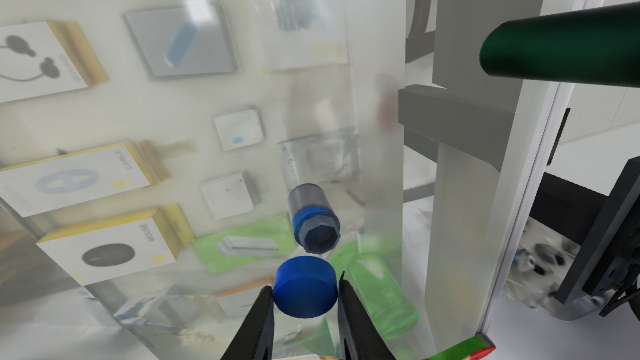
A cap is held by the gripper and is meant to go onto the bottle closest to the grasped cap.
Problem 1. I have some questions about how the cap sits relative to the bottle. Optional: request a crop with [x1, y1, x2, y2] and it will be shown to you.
[240, 180, 390, 330]
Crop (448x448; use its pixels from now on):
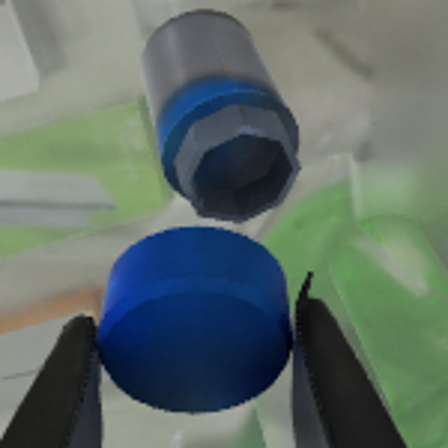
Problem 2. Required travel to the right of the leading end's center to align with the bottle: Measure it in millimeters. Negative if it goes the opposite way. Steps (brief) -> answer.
Leading end at [196, 293], bottle at [242, 176]
Gap along the axis ≈ 18.6 mm
Pushed straight on, it lands at [175, 203]
Its miss has a component of 71.5 px to the left
Scale that way ≈ 6.06 px/mm
Offset = 71.5 / 6.06 = 11.8 mm
Answer: 11.8
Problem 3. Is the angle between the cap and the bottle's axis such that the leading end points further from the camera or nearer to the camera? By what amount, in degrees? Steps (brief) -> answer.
If it were straight, the cap would be seen about 51° from end-on
It's seen about 49° from end-on
Its tail end leans 51 - 49 = 2° nearer to the camera, so its leading end points further from the camera
Answer: further, 2°
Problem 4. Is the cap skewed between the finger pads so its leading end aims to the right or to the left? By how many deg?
0°
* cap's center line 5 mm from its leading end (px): [196, 323]
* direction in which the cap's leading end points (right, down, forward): [-0.04, -0.45, 0.89]
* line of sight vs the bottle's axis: 44°
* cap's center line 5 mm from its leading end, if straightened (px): [203, 323]
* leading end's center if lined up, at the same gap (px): [273, 262]
